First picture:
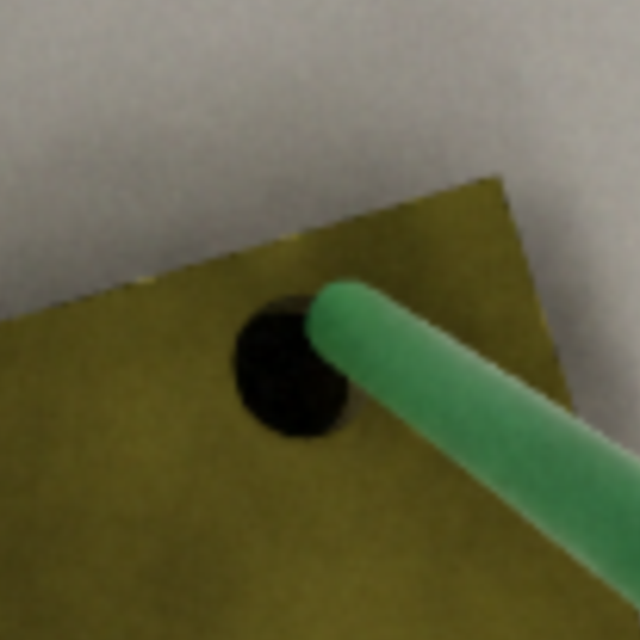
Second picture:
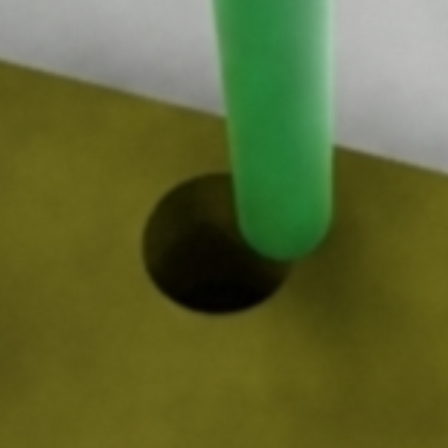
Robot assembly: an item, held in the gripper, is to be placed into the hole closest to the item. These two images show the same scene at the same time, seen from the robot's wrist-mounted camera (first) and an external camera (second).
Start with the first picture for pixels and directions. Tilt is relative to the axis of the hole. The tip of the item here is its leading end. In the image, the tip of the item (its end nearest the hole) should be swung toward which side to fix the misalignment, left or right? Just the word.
right

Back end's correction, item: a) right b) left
b

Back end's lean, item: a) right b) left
a

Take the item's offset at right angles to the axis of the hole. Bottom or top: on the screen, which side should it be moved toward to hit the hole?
bottom

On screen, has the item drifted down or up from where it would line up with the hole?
Up

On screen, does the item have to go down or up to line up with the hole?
Down

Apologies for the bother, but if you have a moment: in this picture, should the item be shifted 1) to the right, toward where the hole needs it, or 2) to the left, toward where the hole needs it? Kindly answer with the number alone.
2

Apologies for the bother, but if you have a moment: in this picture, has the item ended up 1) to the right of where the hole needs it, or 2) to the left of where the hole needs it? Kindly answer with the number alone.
1

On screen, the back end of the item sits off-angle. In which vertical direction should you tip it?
Up
